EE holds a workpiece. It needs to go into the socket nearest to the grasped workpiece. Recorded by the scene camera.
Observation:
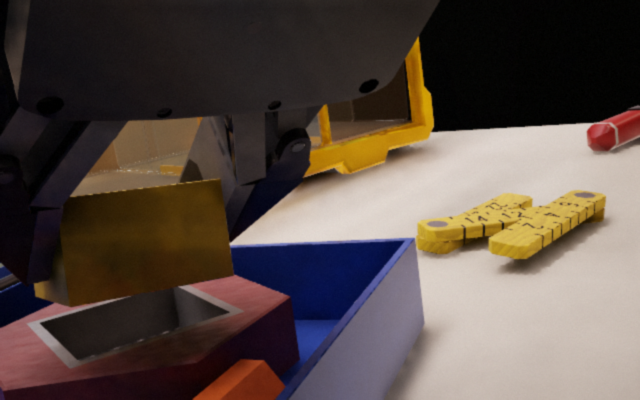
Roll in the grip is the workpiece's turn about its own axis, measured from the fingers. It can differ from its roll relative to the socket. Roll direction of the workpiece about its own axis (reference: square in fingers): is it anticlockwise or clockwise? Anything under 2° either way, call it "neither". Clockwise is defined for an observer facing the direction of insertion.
neither
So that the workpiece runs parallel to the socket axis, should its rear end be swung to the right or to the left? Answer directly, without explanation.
left
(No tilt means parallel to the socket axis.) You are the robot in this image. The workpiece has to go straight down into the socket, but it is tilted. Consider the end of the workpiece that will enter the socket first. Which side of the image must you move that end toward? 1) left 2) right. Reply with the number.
2
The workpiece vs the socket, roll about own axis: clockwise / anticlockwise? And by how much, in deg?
1° clockwise
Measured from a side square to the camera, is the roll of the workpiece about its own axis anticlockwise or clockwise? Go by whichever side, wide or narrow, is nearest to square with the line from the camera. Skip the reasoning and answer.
anticlockwise
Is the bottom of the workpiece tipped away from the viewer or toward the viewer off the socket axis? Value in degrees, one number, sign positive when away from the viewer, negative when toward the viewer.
-10
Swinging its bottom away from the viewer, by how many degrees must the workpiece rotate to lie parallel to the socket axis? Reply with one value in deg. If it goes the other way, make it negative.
10
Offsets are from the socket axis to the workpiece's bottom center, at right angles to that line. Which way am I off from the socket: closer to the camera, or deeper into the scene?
Closer to the camera.
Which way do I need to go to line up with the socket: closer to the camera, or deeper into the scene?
Deeper into the scene.
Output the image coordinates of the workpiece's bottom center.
[131, 287]
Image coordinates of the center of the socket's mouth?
[131, 317]
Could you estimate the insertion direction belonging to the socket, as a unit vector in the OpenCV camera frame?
[0.13, 0.97, 0.19]
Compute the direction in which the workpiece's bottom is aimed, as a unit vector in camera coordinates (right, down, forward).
[0.13, 0.99, 0.02]
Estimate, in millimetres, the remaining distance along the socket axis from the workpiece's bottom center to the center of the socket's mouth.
16.4 mm
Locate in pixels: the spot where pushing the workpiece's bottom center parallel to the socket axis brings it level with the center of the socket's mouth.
[141, 339]
